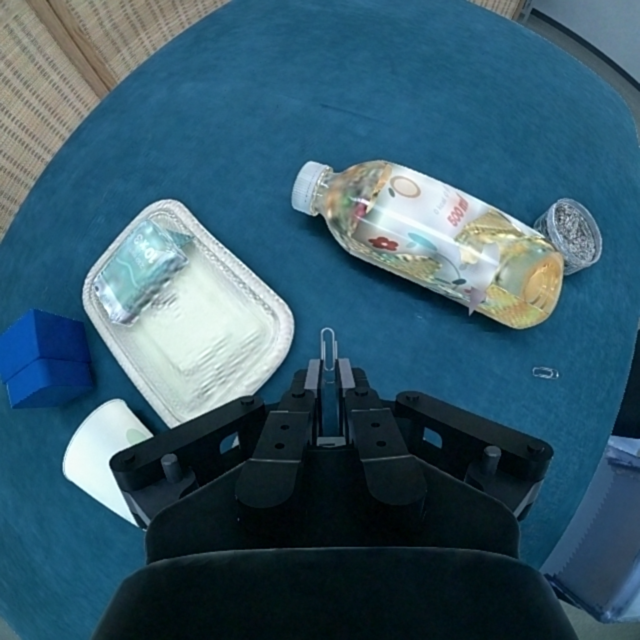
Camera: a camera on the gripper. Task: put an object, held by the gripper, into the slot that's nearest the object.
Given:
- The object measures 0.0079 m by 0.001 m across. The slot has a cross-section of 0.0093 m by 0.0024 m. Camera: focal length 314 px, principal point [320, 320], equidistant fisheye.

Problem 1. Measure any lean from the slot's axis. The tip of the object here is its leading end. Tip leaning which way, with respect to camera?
Toward the camera.

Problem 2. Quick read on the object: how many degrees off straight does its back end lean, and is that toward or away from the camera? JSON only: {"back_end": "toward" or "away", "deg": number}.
{"back_end": "away", "deg": 12}

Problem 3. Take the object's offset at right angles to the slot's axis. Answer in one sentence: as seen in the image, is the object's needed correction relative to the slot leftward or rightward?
Its needed correction is leftward.

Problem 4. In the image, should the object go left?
Yes
